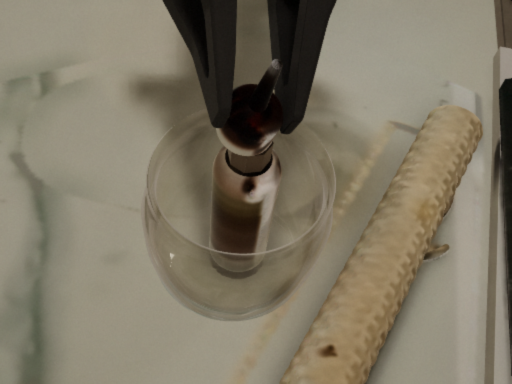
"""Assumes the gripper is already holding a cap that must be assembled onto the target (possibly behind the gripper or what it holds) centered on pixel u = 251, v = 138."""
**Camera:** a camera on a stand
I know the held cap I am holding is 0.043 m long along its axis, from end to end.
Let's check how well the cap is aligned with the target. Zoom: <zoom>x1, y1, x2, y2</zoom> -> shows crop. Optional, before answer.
<zoom>160, 0, 360, 200</zoom>
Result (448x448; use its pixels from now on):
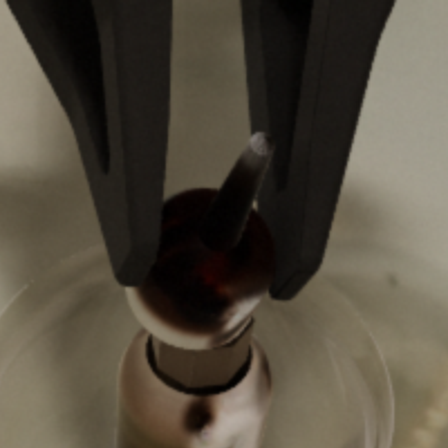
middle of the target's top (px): [204, 310]
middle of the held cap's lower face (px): [189, 292]
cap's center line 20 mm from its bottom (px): [220, 229]
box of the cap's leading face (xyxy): [123, 234, 253, 352]
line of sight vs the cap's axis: 29.5 degrees
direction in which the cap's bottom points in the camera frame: [-0.24, 0.35, 0.91]
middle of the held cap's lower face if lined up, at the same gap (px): [207, 293]
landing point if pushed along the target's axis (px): [186, 309]
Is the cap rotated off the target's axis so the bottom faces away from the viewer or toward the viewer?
away
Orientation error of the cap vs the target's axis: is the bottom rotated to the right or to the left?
left
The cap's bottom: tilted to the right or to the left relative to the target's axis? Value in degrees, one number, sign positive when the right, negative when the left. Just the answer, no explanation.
-9.4
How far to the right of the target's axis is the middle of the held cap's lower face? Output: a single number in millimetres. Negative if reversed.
-2.8
